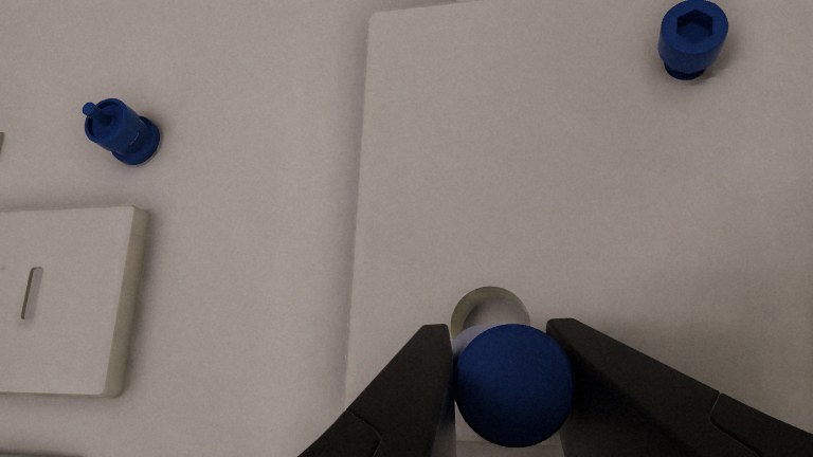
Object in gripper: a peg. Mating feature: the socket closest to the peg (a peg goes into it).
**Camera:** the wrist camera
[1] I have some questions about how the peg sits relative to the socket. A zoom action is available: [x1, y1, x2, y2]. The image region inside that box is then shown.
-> [340, 207, 590, 457]
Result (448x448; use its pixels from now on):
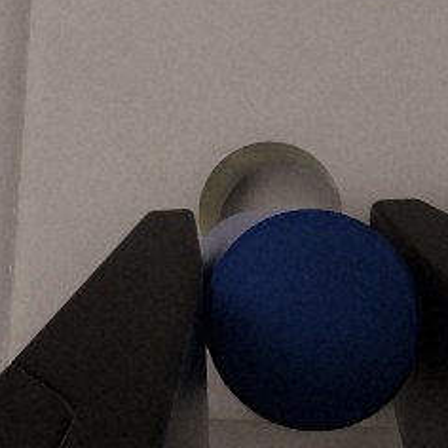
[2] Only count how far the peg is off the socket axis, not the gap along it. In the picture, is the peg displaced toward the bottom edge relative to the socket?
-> Yes
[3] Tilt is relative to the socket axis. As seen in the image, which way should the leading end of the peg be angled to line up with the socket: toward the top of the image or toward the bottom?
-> bottom
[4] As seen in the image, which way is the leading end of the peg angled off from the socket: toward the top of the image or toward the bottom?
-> top
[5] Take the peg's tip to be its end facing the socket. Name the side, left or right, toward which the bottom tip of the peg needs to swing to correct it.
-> right
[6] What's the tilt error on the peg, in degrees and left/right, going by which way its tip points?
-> 12° left
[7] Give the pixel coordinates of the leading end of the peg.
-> (260, 282)
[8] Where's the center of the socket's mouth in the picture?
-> (268, 211)
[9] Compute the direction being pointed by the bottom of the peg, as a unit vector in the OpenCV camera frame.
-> [0.03, 0.14, 0.99]
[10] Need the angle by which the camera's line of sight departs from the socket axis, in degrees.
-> 12°
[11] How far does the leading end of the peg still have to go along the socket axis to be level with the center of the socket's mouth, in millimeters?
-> Hard to tell when looking along the axis: roughly 0 to 16 mm. A side view would settle it.
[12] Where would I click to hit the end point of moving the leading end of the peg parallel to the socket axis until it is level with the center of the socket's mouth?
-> (267, 288)
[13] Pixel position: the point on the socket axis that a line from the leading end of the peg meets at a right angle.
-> (262, 202)
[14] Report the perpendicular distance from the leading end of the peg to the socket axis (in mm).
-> 9.0 mm
